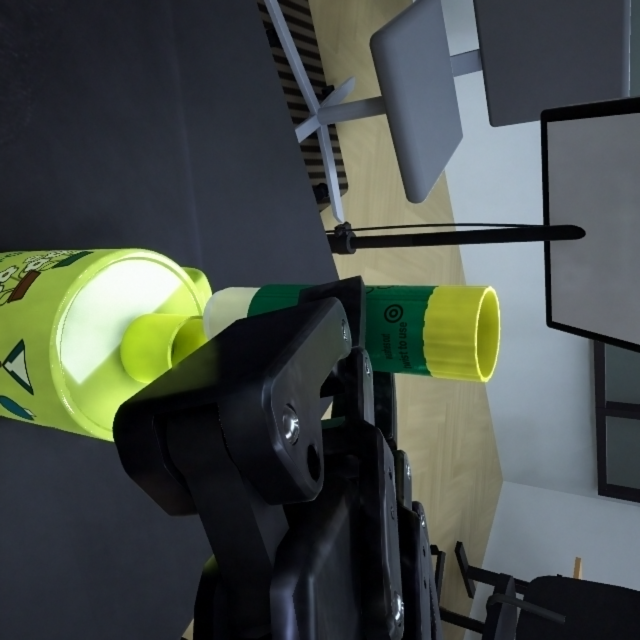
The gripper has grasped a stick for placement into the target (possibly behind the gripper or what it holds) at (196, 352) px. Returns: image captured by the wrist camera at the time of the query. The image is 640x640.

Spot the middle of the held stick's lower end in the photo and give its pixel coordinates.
[222, 319]
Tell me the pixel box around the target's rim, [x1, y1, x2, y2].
[170, 319, 219, 386]
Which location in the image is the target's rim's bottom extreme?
[193, 386]
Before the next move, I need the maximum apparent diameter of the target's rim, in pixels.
68 px
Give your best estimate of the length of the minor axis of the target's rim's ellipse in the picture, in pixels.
48 px
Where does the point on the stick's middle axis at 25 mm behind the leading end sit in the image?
[270, 322]
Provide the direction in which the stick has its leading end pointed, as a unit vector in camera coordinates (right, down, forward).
[-0.85, -0.04, 0.52]
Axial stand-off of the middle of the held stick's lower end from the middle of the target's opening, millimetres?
5.5 mm
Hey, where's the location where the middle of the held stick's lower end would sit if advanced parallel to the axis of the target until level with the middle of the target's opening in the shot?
[212, 319]
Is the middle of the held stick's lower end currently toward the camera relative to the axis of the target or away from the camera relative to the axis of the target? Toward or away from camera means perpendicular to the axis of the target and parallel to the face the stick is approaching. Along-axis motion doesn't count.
Away
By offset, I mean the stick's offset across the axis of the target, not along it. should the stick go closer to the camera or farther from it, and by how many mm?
closer to the camera, 8.0 mm
